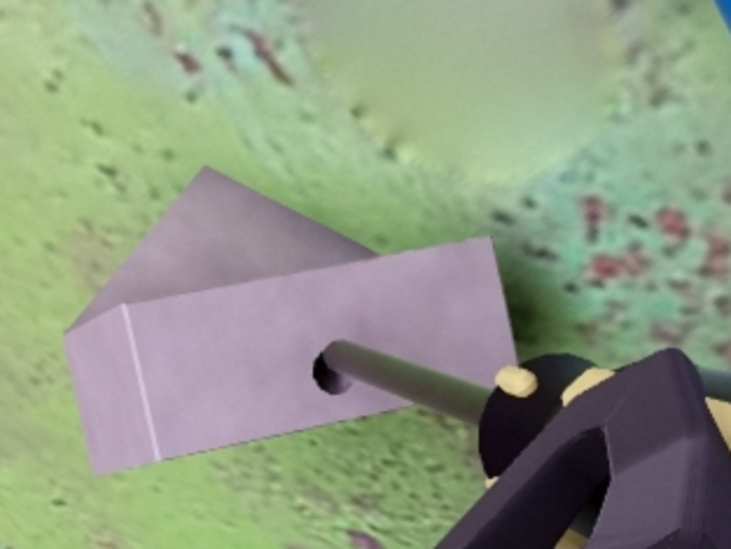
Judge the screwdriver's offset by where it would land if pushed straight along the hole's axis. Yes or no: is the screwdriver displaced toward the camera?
Yes
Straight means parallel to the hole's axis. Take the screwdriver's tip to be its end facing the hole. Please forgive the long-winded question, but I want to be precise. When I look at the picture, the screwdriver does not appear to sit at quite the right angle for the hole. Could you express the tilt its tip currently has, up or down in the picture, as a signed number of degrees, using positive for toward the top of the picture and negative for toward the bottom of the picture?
+11°
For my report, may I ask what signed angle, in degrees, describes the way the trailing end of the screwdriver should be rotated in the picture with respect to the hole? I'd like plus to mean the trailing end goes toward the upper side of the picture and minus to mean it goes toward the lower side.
+11°
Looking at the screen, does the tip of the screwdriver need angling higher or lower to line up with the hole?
Lower
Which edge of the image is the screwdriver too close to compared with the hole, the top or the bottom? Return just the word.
top
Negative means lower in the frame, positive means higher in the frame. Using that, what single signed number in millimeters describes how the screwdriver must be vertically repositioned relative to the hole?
-4.5 mm
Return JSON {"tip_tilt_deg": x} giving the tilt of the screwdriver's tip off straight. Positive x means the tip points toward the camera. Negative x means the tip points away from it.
{"tip_tilt_deg": -9}
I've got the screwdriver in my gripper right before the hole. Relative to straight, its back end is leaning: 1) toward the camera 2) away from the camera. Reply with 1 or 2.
1
